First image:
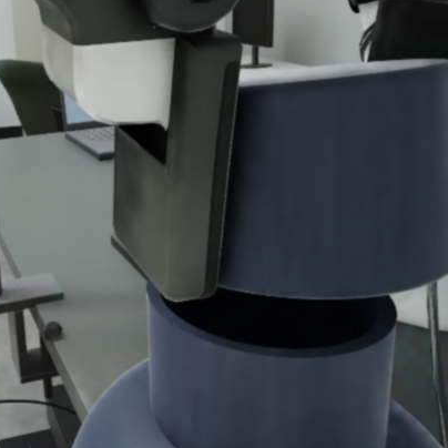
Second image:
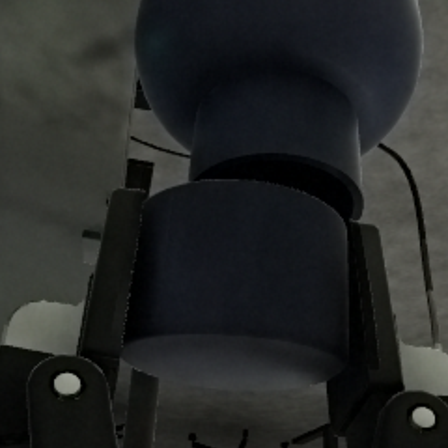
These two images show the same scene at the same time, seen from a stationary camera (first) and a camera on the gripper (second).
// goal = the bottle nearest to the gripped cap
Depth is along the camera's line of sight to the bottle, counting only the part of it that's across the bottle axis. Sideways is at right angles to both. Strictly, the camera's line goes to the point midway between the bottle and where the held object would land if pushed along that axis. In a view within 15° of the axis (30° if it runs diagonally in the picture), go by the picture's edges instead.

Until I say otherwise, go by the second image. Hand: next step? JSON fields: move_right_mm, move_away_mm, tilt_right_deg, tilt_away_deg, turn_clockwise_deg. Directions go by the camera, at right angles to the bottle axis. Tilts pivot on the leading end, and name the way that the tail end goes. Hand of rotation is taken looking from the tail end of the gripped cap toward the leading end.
{"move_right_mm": 6.7, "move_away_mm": 0.3, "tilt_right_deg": 0, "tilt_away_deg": -6, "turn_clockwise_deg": 0}
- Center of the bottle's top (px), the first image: [261, 290]
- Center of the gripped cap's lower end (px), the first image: [295, 248]
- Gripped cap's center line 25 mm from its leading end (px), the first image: [287, 94]
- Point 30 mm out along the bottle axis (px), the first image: [265, 106]
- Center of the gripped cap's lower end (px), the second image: [240, 230]
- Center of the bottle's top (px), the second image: [274, 208]
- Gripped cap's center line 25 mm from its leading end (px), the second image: [232, 350]
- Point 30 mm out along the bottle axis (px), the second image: [271, 344]
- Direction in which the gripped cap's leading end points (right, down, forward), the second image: [0.02, -0.79, 0.62]
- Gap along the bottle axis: 5.8 mm
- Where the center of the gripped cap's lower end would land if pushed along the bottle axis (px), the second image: [241, 205]
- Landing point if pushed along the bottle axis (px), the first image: [294, 280]
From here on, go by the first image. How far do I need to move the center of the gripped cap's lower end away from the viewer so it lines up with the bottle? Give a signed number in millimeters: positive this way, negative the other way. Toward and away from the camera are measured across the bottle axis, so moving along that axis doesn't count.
-4.7
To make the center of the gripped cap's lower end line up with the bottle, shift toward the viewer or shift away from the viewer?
Toward
